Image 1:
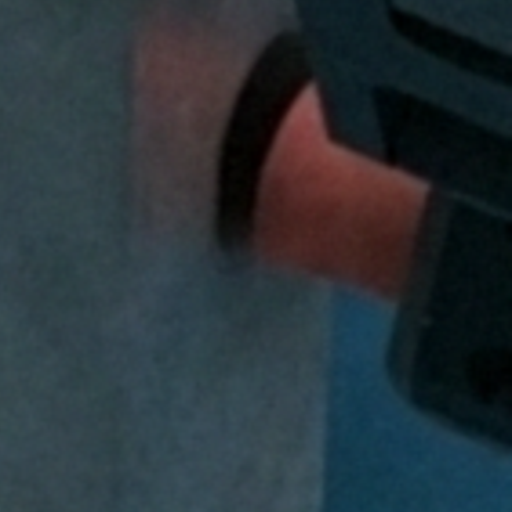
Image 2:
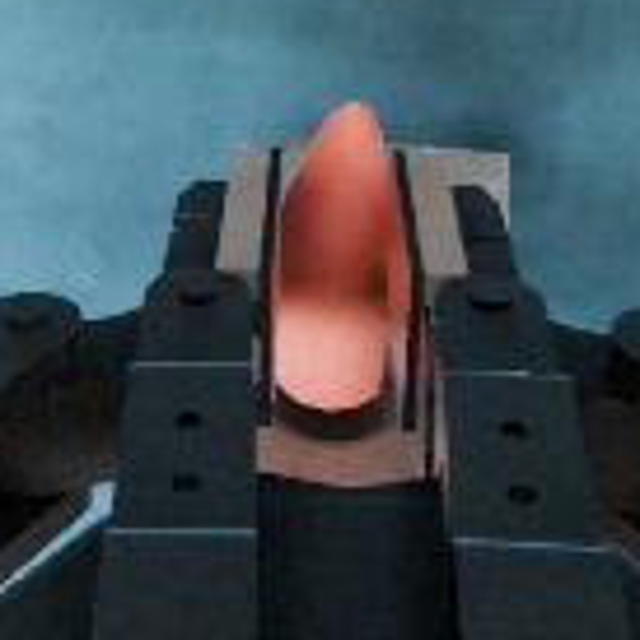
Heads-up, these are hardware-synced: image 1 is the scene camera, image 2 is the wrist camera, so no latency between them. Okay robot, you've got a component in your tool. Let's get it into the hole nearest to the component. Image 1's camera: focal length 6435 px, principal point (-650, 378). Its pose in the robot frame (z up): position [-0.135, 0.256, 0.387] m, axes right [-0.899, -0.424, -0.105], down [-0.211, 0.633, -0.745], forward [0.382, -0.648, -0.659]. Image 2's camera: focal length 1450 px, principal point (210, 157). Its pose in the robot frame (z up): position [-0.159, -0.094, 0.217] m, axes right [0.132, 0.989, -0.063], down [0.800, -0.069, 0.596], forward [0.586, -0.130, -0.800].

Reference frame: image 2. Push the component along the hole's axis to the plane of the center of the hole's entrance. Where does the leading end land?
(329, 384)
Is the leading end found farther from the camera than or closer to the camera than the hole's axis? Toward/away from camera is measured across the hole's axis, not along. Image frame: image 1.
Farther
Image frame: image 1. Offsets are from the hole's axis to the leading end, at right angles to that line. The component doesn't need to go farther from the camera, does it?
No, it doesn't.
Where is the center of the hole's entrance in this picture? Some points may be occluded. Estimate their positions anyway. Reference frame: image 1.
(267, 140)
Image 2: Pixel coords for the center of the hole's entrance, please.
(329, 395)
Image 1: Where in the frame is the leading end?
(297, 169)
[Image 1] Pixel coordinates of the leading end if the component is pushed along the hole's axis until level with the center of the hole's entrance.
(267, 160)
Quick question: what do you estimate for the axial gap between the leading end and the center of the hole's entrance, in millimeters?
2.6 mm
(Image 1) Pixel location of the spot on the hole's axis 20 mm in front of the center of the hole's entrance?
(509, 208)
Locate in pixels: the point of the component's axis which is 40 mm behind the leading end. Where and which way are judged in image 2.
(343, 144)
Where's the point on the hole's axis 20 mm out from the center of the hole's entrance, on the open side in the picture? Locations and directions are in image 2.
(332, 293)
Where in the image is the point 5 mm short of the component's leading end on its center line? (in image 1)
(357, 189)
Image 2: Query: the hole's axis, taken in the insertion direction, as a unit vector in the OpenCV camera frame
[0.03, 0.80, 0.60]
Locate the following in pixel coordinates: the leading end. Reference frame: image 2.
(330, 372)
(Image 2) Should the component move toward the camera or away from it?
toward
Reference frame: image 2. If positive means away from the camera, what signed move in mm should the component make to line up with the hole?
-2.1 mm
